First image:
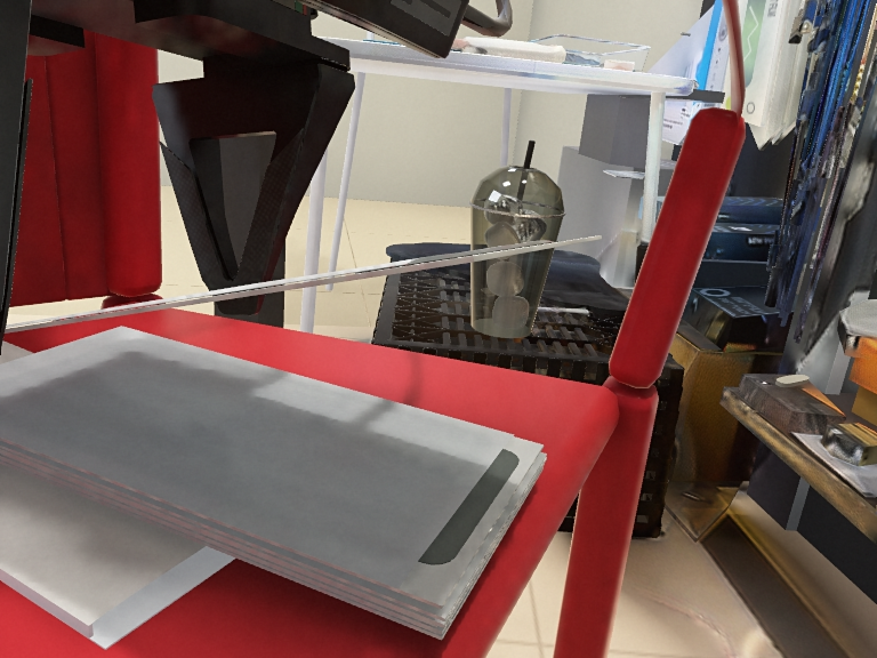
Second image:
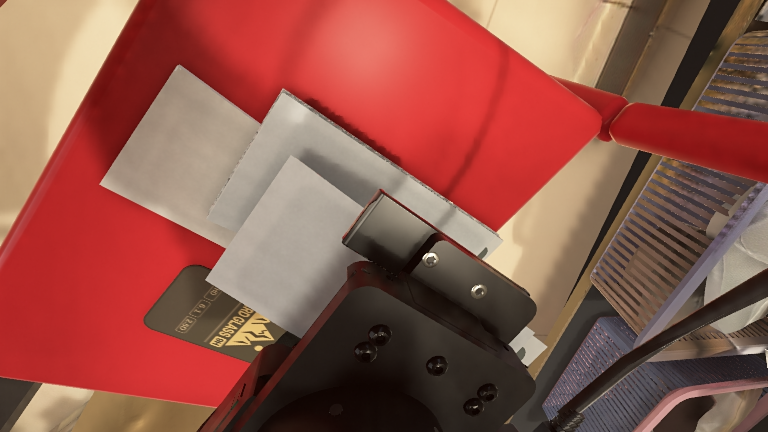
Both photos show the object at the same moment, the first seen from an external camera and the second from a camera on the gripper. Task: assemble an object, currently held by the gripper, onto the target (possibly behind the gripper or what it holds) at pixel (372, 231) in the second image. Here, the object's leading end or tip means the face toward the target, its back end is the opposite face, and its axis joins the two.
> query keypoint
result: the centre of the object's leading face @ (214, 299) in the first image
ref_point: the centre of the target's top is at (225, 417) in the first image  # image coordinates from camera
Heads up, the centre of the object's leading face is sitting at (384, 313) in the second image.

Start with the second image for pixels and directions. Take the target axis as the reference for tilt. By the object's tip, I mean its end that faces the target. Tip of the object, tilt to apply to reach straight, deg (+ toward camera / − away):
18°
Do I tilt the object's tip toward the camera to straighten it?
Yes.
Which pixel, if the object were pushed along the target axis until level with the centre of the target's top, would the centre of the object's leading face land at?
(370, 263)
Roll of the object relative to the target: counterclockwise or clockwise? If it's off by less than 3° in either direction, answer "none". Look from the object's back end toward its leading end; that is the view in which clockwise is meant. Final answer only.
none
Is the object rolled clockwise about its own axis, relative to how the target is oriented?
Yes
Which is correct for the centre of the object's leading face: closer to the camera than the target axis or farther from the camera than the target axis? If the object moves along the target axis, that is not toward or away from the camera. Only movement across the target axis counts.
Farther
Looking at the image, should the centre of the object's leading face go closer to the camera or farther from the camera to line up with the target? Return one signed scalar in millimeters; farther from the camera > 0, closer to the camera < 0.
-25
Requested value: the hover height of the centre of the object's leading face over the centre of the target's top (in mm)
45 mm
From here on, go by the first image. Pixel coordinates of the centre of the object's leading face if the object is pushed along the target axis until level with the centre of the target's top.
(215, 459)
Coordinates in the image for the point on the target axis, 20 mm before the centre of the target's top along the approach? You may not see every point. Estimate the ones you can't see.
(225, 356)
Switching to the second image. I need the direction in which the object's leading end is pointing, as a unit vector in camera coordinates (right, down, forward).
[-0.02, -0.26, 0.97]
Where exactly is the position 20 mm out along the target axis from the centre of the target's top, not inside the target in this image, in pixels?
(378, 249)
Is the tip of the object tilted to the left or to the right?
The tip is tilted to the right.
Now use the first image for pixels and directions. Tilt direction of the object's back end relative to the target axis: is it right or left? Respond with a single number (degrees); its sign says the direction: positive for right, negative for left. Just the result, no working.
-10
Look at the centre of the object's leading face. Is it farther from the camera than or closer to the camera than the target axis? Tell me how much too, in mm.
Closer, 26 mm
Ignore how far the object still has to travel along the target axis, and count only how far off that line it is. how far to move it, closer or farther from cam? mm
farther, 26 mm
